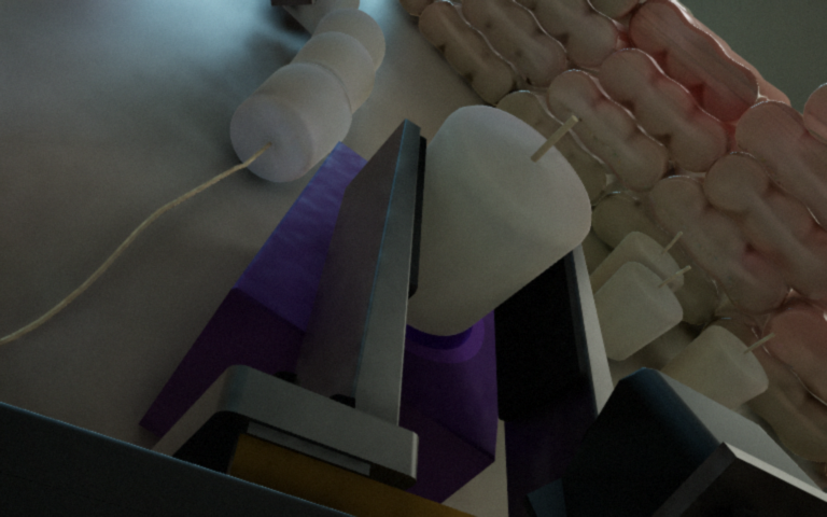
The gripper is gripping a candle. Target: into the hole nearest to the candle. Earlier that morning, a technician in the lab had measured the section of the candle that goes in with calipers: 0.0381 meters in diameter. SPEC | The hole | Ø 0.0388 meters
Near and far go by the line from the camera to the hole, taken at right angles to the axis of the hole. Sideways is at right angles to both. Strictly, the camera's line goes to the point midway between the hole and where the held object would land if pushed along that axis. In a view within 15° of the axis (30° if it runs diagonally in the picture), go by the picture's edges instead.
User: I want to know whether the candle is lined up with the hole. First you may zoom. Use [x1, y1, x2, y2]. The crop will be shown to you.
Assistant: [260, 0, 740, 480]
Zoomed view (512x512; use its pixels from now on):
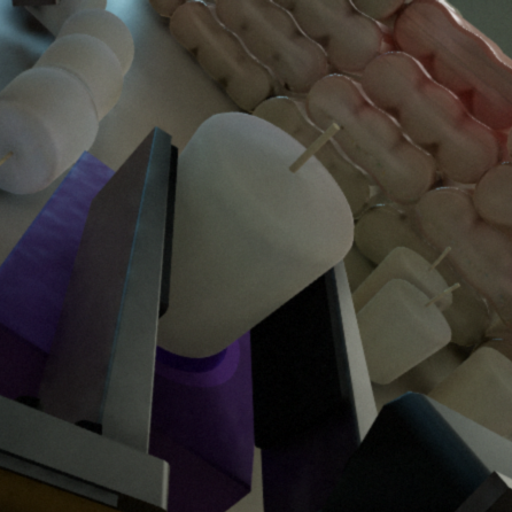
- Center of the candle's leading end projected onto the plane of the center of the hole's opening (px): (160, 309)
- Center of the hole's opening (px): (162, 305)
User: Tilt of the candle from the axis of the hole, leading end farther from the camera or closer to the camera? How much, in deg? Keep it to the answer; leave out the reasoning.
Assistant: 7.9 deg farther
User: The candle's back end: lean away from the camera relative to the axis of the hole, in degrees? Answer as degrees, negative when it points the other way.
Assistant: -7.9
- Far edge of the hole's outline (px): (189, 276)
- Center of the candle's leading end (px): (170, 298)
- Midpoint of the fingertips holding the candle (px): (216, 224)
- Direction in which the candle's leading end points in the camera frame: [-0.53, 0.58, 0.62]
